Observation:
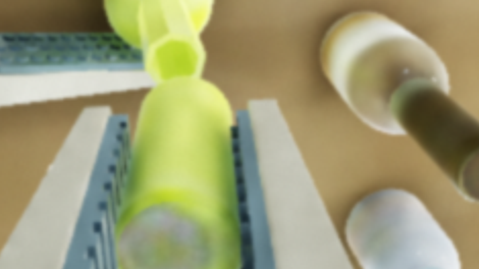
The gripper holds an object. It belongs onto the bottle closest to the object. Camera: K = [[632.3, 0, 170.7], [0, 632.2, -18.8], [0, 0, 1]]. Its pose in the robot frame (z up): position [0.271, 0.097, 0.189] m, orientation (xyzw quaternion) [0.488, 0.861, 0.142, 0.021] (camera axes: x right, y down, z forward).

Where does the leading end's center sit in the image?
(185,116)
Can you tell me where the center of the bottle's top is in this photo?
(175,61)
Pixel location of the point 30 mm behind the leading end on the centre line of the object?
(179,220)
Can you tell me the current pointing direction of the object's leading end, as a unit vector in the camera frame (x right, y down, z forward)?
[0.05, -0.27, 0.96]
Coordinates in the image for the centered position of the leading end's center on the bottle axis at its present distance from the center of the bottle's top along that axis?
(186,99)
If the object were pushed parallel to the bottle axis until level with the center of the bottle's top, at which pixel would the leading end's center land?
(174,76)
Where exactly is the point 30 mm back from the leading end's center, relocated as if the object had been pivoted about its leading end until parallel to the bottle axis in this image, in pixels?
(212,219)
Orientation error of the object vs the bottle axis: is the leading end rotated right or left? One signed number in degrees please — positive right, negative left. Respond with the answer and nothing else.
8.4
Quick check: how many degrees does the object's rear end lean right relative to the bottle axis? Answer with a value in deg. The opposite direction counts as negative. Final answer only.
-8.4
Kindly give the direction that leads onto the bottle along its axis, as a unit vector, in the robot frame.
[0.00, 0.00, -1.00]
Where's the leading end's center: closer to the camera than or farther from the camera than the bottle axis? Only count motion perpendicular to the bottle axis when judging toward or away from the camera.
farther
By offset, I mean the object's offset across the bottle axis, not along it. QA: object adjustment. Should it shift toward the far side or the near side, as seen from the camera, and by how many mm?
Near side, 3.3 mm
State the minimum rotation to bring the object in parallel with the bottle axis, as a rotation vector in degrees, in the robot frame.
[-7, -5, 0]
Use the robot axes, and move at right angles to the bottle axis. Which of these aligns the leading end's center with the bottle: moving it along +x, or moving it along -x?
-x
